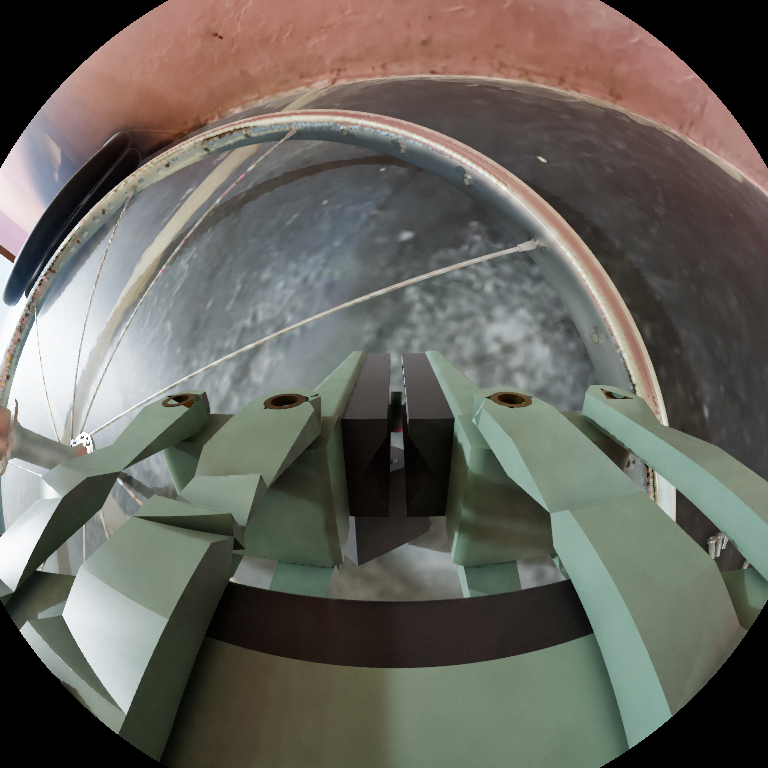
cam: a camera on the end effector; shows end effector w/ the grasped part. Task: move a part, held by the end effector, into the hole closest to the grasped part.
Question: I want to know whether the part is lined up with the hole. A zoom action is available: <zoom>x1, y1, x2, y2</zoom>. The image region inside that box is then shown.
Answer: <zoom>320, 350, 450, 480</zoom>
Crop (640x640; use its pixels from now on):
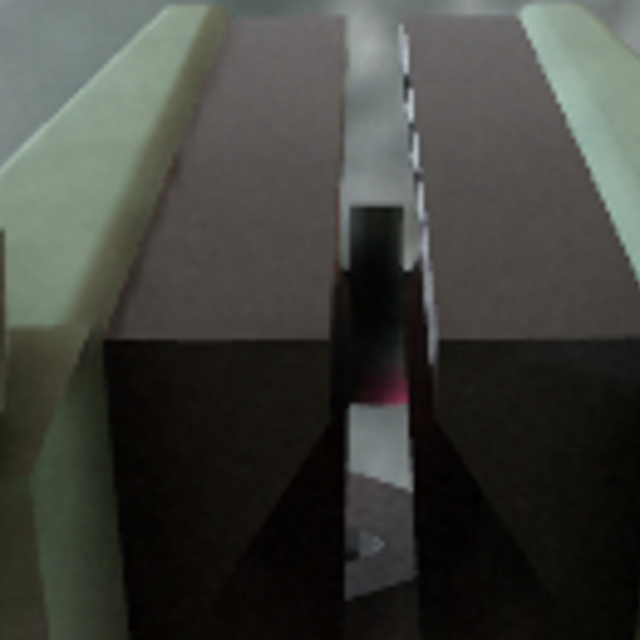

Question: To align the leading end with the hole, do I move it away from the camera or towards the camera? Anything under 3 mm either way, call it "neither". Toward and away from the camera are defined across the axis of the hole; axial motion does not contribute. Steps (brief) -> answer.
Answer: Leading end at (375, 404), hole at (327, 544)
Gap along the axis ≈ 7.7 mm
Pushed straight in, it lands at (376, 511)
Its miss has a component of 32.9 px away from the camera
Scale that way ≈ 4.9 px/mm
Offset = 32.9 / 4.9 = 6.7 mm
So: Towards

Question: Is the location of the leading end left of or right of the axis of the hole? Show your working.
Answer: Leading end at (375, 404), hole at (327, 544)
Gap along the axis ≈ 7.7 mm
Pushed straight in, it lands at (376, 511)
Its miss has a component of 49.0 px right
Scale that way ≈ 15.02 px/mm
Offset = 49.0 / 15.02 = 3.3 mm
So: Right

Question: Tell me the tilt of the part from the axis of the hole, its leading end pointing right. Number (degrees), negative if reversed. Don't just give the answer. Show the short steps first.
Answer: Leading end at (375, 404)
10 mm back along its center line: (376, 256)
If it were straight, that would be at (373, 258)
The difference has a component of 2.6 px right
At about 14.95 px/mm, that's 2.6 / 14.95 = 0.2 mm
Its tail end leans asin(0.2 / 10) = 1° that way, so its leading end points left
So: -1

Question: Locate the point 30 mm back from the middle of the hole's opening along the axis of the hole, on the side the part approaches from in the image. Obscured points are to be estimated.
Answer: (319, 76)

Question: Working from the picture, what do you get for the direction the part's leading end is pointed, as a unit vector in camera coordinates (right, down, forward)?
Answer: [0.00, 1.00, -0.02]

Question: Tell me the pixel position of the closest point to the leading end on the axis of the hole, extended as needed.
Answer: (325, 431)
